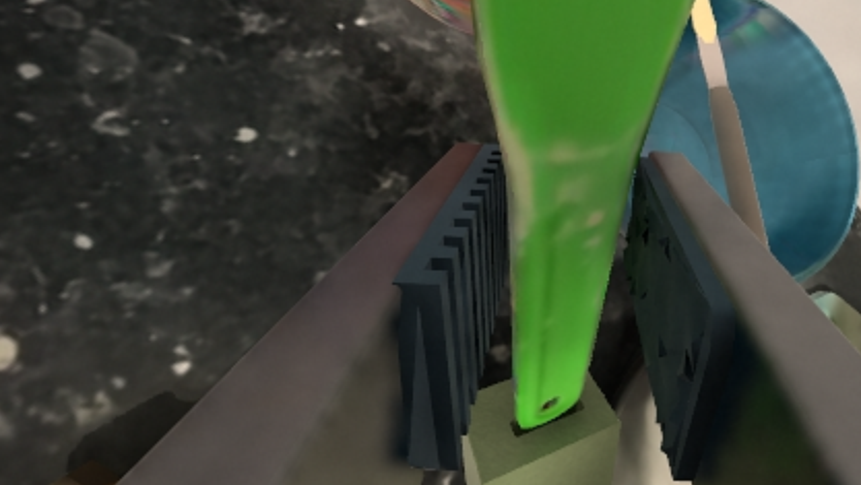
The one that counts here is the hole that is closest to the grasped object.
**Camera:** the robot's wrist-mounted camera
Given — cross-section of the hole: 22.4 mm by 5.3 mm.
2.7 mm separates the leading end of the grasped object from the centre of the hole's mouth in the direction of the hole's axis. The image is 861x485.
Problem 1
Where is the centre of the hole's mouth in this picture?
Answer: [548, 415]
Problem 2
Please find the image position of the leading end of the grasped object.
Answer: [548, 415]
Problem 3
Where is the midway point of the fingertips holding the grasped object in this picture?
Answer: [566, 210]
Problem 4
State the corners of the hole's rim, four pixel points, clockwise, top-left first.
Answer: [508, 422], [577, 394], [585, 408], [515, 438]
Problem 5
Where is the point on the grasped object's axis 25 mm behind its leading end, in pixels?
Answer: [553, 373]
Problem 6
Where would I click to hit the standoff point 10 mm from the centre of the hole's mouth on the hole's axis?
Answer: [549, 391]
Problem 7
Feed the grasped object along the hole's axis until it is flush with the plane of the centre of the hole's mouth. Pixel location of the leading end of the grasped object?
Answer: [548, 421]
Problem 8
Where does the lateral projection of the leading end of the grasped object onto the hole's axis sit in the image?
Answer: [548, 408]
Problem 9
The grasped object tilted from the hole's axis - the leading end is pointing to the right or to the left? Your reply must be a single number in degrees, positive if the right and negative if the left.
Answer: -2
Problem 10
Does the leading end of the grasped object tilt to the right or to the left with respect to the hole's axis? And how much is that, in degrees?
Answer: 2° left
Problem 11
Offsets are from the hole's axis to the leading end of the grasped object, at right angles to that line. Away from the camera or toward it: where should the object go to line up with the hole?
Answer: Away from it
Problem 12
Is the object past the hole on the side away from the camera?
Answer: No
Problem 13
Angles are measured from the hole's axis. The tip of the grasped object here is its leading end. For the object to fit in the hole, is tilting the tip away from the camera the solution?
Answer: No
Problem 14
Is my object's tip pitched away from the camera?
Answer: Yes.
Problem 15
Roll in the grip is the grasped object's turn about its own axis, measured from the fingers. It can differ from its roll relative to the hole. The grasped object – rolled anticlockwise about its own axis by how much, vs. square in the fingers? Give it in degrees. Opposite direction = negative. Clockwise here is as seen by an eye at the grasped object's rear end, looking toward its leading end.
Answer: 29
